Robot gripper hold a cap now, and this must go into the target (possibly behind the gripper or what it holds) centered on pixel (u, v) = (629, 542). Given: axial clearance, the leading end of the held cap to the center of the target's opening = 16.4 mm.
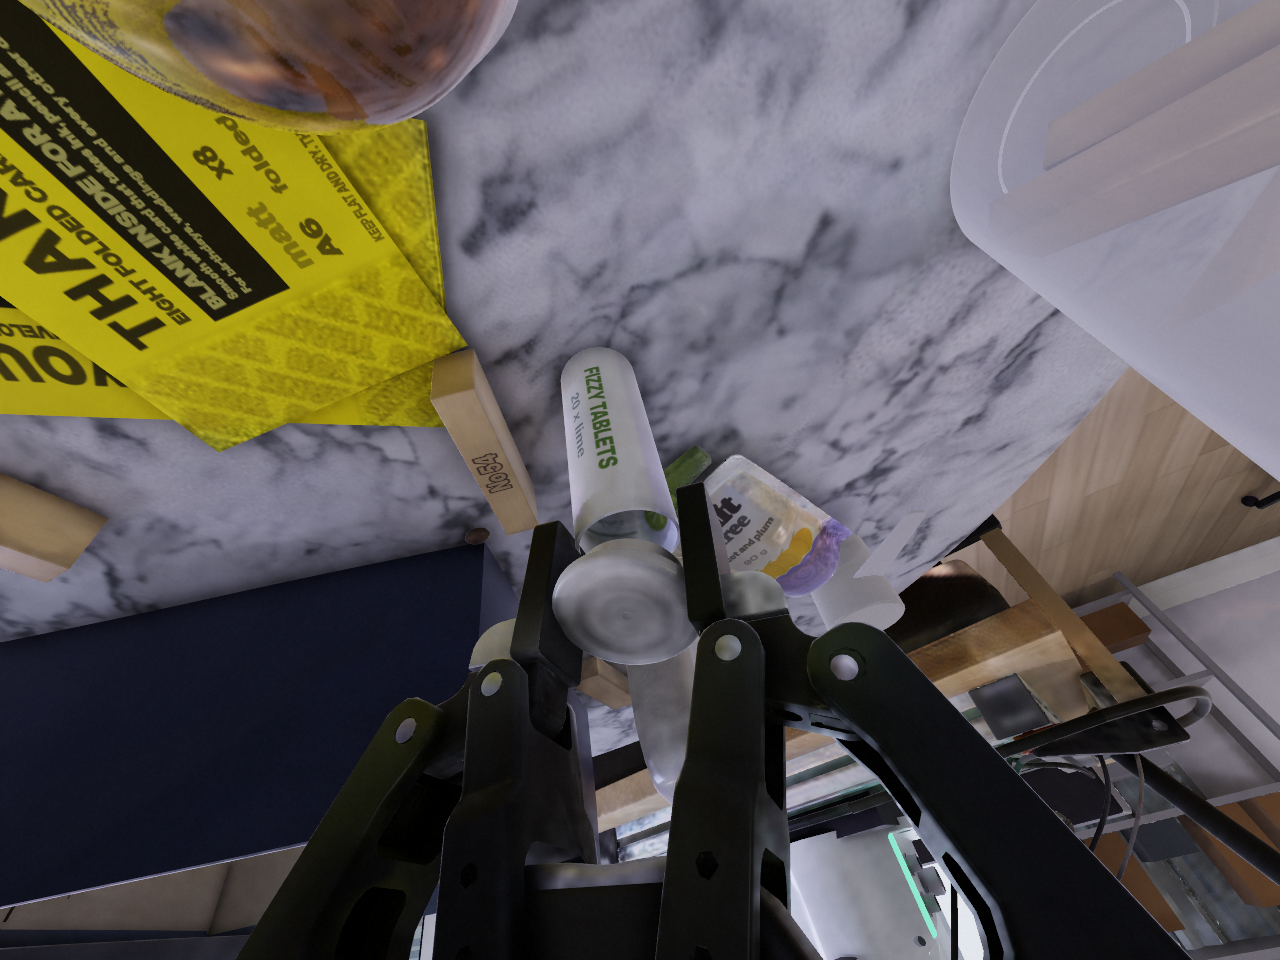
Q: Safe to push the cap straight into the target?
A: Not yet. Swing the cap's back end 13° right and 16° farther from the camera, pivoting on its leading end. Shift the cap 1 mm right and 6 mm farther from the camera. Then guide it straight in.
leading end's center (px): x=631, y=582
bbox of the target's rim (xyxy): [579, 509, 677, 571]
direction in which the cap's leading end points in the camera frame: [0.09, -0.51, 0.85]
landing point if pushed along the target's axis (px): x=622, y=530
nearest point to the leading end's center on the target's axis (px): x=638, y=593
